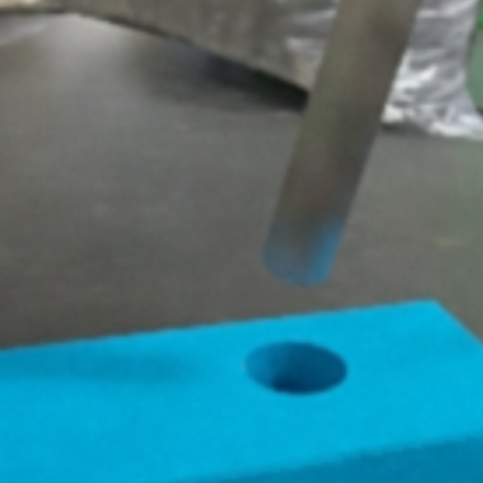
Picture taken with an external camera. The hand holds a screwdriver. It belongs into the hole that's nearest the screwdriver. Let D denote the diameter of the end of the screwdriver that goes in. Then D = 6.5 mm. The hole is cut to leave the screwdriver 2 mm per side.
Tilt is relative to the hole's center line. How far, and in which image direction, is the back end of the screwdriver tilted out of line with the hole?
13.4° to the right
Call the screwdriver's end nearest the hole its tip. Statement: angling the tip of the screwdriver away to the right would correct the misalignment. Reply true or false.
true
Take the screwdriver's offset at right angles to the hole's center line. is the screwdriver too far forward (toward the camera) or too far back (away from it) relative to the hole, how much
too far forward, 2.3 mm
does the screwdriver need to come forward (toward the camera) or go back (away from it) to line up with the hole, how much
back, 2.3 mm
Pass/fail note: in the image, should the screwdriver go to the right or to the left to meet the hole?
To the right
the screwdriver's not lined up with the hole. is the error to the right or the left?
to the left
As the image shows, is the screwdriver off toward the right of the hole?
No
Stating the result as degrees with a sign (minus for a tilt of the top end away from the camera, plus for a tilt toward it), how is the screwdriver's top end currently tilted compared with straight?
+4.0°
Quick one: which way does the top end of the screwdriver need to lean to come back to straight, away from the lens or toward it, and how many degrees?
Away from the lens, 4.0°
